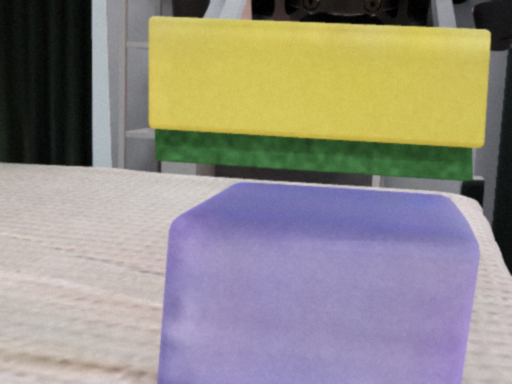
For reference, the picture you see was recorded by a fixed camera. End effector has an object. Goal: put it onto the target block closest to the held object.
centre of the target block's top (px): (333, 203)
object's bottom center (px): (323, 145)
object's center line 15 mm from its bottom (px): (326, 89)
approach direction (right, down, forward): [-0.04, 0.99, 0.16]
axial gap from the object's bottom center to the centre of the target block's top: 14.8 mm
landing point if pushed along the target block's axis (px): (320, 199)
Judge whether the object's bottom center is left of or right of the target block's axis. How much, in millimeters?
3.5 mm left
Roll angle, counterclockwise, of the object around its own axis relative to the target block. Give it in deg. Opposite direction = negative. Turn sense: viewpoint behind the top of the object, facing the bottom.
2.7
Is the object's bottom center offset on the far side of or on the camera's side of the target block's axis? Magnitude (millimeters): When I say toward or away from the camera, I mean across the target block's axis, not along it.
5.0 mm to the far side
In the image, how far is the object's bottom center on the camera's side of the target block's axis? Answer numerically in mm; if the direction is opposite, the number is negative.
-5.0
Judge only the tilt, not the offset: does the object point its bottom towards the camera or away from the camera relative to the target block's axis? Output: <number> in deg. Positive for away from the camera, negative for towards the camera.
1.4
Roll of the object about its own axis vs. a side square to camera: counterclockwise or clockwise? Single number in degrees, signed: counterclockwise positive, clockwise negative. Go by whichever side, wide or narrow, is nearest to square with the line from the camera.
-3.3
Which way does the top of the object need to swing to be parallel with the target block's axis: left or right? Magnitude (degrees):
0.6° left
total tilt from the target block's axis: 1.5°
